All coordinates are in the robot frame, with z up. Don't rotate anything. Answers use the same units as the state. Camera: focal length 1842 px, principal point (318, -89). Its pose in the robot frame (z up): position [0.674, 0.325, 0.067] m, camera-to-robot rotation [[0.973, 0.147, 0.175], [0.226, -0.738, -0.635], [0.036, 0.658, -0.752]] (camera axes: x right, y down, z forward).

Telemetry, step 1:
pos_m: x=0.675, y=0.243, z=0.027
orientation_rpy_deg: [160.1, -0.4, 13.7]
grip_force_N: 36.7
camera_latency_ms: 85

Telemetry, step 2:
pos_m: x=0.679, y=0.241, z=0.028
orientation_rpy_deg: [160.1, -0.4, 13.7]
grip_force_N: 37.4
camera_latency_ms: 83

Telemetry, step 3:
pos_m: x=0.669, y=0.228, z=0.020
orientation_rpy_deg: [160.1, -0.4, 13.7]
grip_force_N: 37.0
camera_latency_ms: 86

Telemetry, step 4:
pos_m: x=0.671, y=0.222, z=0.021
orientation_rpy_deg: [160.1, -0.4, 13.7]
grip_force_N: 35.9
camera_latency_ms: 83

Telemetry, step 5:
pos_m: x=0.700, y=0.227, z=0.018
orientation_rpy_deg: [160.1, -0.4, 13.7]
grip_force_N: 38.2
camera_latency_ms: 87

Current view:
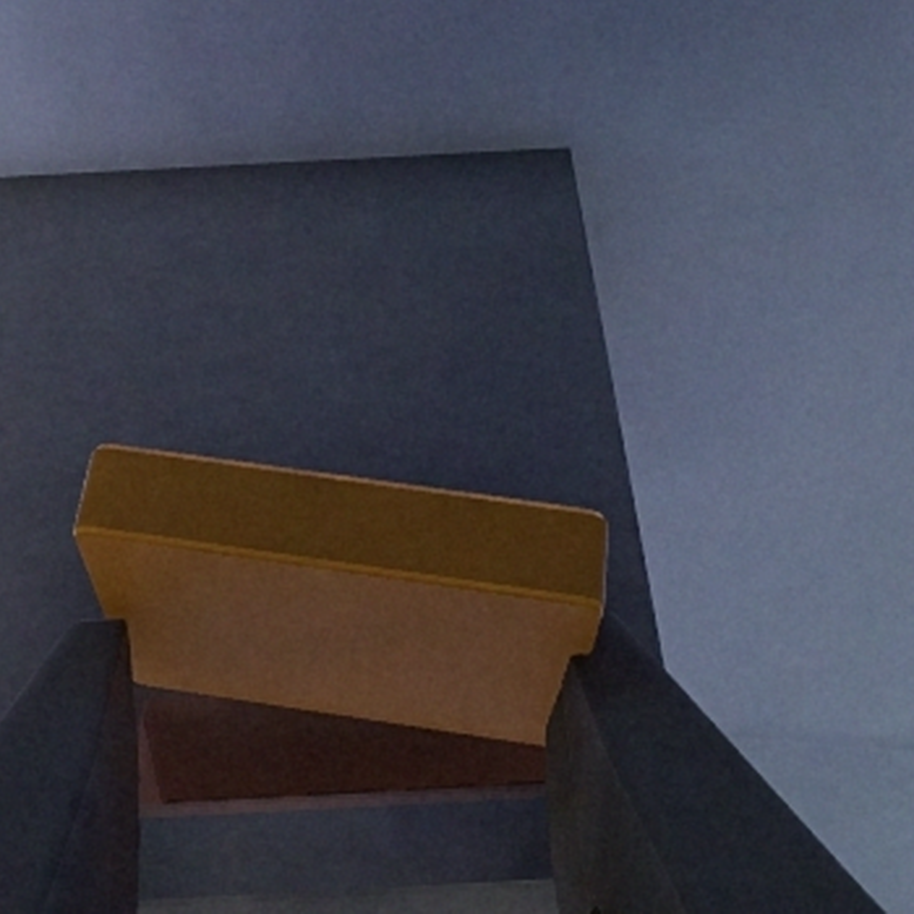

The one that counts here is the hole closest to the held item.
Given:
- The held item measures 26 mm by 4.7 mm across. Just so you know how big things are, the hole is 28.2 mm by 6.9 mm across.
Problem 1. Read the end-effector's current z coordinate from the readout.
0.018 m
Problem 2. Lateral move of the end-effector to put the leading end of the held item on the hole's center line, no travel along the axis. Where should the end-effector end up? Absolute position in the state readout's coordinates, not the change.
x=0.700, y=0.227, z=0.016
